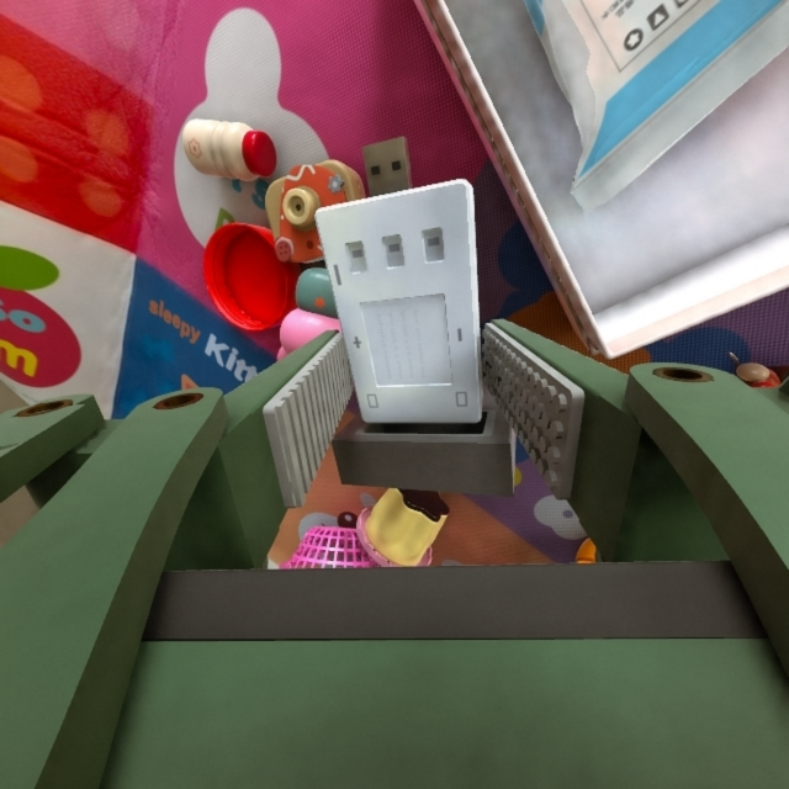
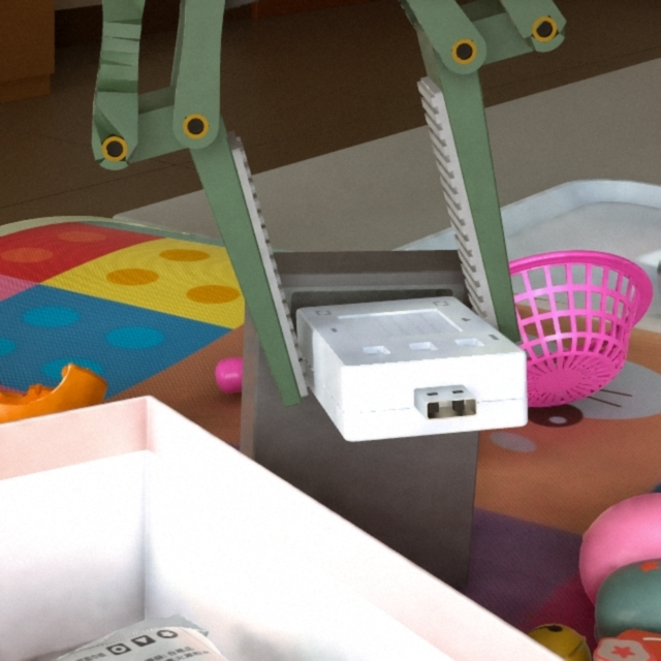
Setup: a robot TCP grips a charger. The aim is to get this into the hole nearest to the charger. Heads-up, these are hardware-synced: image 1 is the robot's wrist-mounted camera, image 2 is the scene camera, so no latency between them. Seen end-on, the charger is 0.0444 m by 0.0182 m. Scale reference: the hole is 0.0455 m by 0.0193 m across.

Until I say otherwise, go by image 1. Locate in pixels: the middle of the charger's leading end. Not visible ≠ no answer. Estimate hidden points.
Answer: (423, 411)
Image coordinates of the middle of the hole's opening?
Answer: (425, 422)
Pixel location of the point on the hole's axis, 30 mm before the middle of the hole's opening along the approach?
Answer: (414, 346)
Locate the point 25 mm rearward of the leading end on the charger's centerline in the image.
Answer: (414, 350)
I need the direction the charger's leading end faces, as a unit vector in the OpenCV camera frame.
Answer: [0.16, 0.88, 0.45]
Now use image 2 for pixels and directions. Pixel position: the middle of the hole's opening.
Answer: (371, 323)
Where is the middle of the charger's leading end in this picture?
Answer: (376, 333)
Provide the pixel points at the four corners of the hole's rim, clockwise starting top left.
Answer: (291, 291), (453, 288), (448, 354), (288, 358)
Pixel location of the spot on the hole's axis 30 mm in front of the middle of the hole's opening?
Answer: (398, 360)
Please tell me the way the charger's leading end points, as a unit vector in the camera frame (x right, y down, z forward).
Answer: [-0.17, -0.20, 0.96]
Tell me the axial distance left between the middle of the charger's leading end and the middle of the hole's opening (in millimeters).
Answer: 3.9
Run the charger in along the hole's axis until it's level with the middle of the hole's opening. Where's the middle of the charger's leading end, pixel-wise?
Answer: (373, 329)
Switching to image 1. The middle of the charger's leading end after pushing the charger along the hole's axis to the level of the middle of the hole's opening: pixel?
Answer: (424, 420)
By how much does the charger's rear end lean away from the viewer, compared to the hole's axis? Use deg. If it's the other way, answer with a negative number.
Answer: -7.7
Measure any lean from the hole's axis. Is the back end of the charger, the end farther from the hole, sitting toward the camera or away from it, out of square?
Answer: Toward the camera
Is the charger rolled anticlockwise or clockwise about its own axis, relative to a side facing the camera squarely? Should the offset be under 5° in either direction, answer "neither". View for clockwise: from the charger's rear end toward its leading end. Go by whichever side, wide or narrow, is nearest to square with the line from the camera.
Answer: Clockwise
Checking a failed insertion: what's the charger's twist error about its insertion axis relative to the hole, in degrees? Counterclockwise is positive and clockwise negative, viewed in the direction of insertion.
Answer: 4.0°
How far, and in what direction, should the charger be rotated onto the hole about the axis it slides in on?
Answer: 4.0 degrees clockwise
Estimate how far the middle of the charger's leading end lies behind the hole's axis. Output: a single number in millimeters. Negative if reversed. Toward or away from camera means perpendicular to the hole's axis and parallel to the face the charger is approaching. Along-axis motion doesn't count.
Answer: 1.7
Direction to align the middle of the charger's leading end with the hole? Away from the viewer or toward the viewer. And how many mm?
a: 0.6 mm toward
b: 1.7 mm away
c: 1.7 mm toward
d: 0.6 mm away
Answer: c
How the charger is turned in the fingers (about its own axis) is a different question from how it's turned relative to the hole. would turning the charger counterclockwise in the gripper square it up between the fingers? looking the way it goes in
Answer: yes
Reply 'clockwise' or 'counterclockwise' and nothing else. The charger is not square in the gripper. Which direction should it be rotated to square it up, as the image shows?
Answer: counterclockwise
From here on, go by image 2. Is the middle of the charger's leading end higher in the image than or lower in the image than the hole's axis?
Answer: Lower
